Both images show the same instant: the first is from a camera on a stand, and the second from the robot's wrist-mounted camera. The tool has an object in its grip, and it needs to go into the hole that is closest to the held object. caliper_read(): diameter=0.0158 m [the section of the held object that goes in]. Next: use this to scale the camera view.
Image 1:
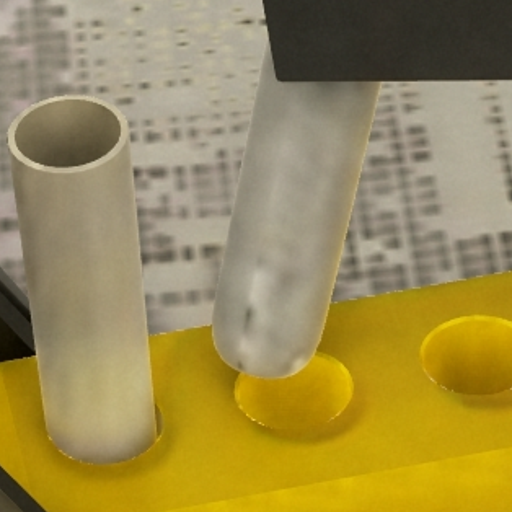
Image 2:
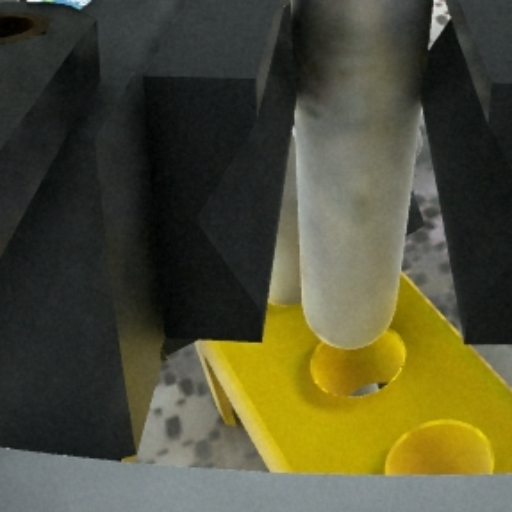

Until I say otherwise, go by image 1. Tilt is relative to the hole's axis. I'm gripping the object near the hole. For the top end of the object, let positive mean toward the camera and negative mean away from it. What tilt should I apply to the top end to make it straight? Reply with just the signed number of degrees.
11
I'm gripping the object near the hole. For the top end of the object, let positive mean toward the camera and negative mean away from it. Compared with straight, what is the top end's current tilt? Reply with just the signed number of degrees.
-11
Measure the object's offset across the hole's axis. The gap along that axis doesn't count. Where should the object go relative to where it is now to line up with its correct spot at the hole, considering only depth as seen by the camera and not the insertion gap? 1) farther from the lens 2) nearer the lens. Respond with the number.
2
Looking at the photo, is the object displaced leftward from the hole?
Yes
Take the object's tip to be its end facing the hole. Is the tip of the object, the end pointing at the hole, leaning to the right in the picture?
No
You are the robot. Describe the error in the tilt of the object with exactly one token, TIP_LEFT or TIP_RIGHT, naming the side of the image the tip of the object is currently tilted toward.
TIP_LEFT
